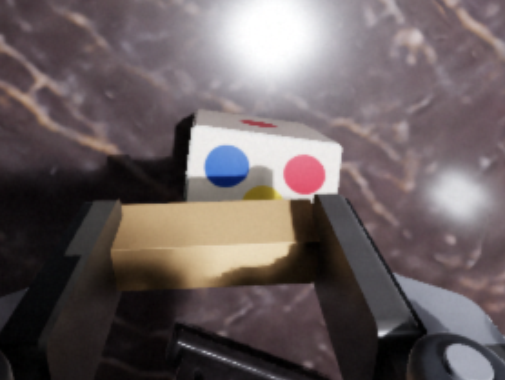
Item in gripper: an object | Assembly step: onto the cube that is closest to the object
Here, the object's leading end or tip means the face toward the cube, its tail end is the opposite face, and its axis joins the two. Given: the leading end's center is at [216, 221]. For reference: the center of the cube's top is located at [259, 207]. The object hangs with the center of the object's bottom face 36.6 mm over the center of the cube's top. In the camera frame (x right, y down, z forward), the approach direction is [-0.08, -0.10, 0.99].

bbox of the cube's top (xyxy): [175, 126, 344, 283]
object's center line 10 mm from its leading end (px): [217, 251]
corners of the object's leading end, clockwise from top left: [118, 204], [308, 198], [304, 236], [123, 244]
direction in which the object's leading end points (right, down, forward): [-0.08, -0.41, 0.91]
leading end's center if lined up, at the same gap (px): [279, 259]
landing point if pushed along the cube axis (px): [213, 179]
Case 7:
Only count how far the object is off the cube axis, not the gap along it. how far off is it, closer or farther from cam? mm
closer, 14.2 mm
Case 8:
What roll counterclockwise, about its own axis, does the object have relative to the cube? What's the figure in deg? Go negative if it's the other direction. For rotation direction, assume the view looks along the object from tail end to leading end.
5
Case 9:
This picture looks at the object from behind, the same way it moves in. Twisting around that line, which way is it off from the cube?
Counterclockwise.
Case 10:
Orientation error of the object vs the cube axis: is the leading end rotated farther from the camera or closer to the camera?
closer
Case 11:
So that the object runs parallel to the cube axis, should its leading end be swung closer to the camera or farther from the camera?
farther
